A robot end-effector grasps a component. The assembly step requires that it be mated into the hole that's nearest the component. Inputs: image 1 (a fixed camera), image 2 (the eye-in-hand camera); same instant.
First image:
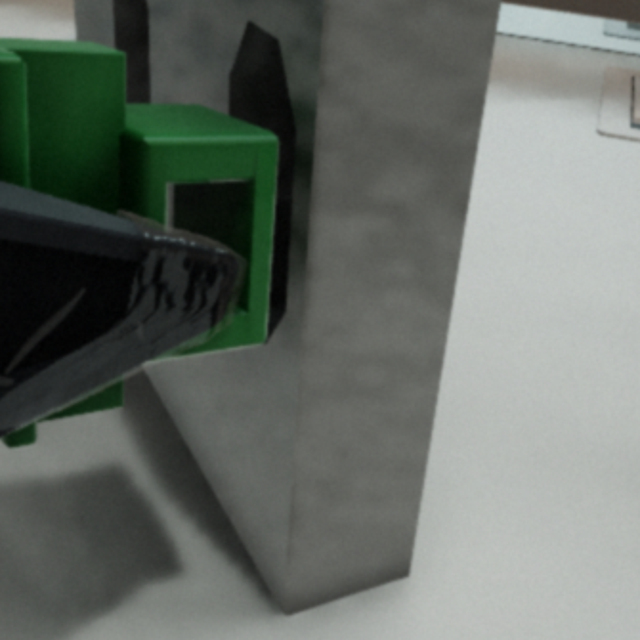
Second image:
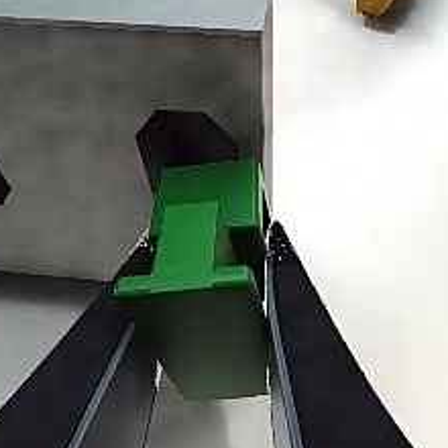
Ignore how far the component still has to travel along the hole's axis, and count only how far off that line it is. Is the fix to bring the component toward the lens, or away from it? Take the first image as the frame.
Away from the lens, 7.1 mm.
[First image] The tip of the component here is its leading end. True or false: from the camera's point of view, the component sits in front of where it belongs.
True
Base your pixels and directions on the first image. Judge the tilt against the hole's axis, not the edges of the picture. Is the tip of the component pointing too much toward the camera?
No
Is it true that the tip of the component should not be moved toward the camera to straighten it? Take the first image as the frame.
No
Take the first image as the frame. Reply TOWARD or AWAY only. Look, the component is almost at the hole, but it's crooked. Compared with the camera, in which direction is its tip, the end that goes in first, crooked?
AWAY
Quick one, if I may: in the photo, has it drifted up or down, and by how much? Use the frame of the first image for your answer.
Down, 3.8 mm
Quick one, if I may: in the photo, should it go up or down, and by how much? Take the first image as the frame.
Up, 3.8 mm
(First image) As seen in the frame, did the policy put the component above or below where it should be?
Below
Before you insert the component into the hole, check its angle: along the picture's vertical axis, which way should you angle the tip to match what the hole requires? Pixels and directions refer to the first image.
Up
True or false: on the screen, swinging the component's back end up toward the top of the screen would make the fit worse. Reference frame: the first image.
True
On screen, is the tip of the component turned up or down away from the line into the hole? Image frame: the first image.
down
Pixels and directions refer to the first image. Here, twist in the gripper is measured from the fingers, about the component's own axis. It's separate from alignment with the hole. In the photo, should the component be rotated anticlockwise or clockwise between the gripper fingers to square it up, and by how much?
It should be rotated 8° clockwise between the fingers.
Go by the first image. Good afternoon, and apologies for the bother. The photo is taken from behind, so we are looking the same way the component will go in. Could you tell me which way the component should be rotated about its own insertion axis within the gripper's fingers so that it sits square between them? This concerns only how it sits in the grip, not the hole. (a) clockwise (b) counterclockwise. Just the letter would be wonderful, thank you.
a
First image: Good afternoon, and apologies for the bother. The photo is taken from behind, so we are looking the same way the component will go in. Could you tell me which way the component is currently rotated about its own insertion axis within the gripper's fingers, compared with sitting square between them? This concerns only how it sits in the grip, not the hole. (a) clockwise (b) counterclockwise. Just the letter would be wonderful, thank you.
b
